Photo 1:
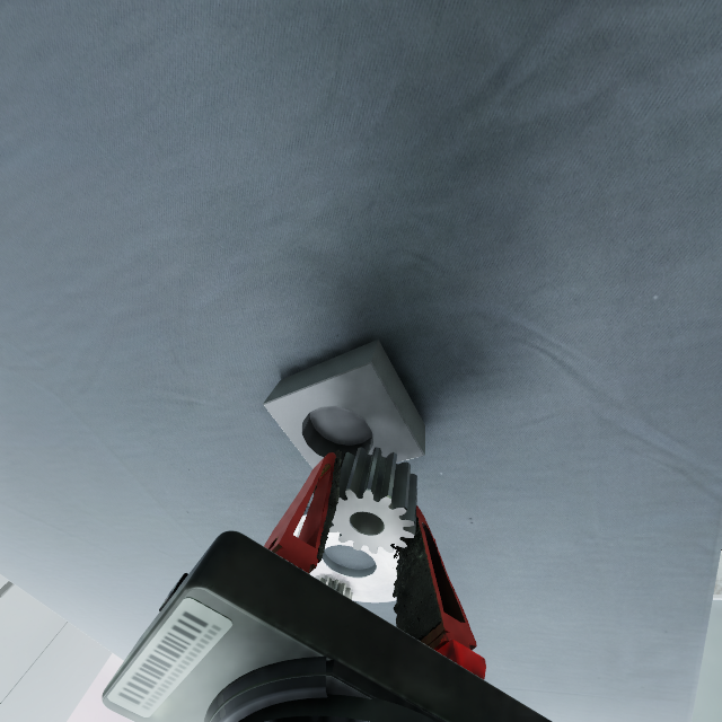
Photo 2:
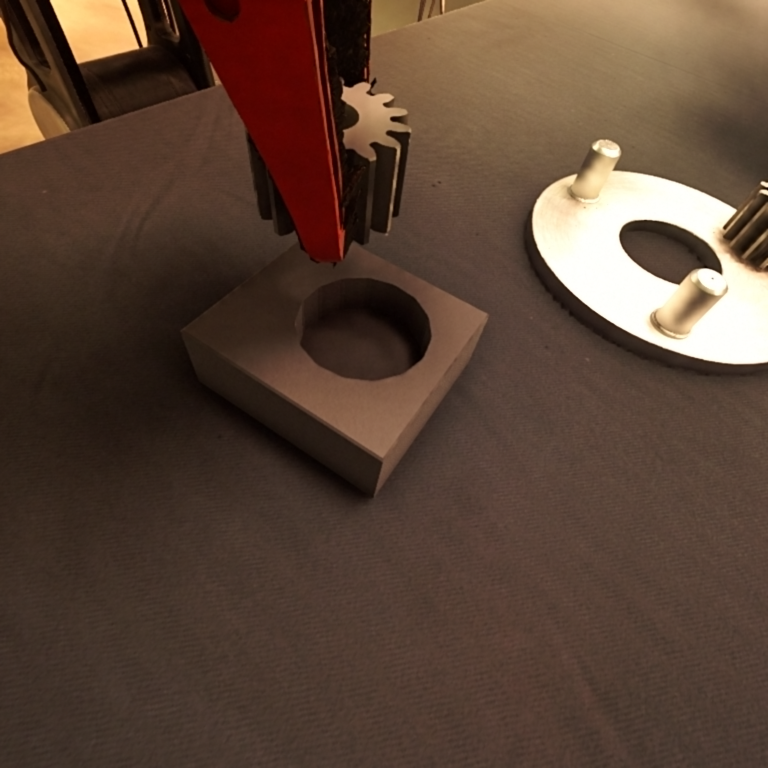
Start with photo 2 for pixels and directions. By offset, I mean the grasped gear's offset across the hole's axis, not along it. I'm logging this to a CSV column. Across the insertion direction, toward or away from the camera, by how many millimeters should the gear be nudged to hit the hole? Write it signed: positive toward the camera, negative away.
23.3
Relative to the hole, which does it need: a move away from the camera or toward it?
toward
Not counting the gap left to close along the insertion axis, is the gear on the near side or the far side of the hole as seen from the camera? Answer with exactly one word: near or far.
far
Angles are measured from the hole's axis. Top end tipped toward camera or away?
toward
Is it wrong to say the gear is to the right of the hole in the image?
Yes
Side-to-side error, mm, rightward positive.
-13.3 mm
